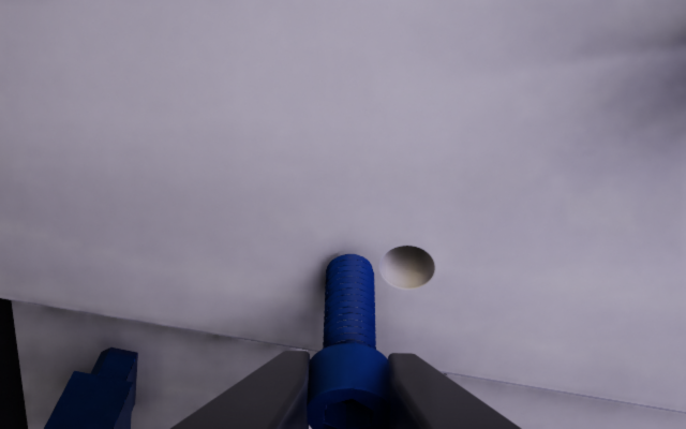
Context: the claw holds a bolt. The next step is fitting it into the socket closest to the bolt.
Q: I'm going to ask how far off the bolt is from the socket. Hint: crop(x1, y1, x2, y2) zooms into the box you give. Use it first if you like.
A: crop(230, 170, 470, 410)
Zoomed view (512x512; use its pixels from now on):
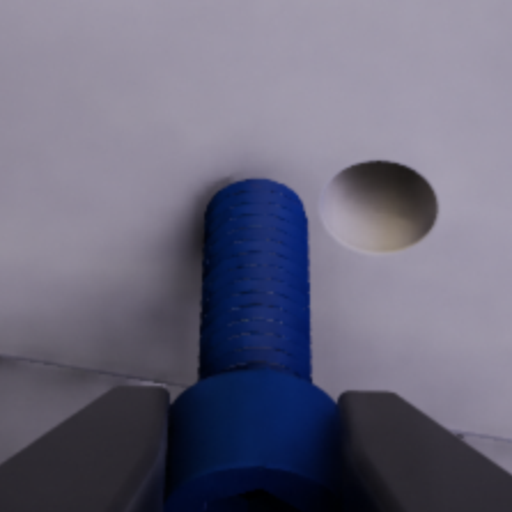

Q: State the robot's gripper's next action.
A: Tilt the bolt's tail end 4° left and 7° toward the camera, pivoting on its leading end. Move the bolt 10 mm right. Then guide it straight in.

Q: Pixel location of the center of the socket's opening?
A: (378, 208)

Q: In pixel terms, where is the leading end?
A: (256, 215)

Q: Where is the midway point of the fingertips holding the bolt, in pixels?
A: (270, 431)

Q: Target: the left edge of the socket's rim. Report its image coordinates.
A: (321, 204)

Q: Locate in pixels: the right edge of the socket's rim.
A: (436, 213)

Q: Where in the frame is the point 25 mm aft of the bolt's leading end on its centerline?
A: (254, 481)

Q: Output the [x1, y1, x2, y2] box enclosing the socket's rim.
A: [322, 162, 436, 253]

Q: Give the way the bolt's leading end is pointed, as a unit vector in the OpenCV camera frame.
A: [0.01, -0.65, 0.76]

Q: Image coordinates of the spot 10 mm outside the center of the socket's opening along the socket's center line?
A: (377, 291)

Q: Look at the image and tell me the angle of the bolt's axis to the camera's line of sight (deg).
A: 45°

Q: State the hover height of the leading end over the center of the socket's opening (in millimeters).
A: 2 mm

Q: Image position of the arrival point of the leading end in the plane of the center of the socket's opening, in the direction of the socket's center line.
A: (258, 200)
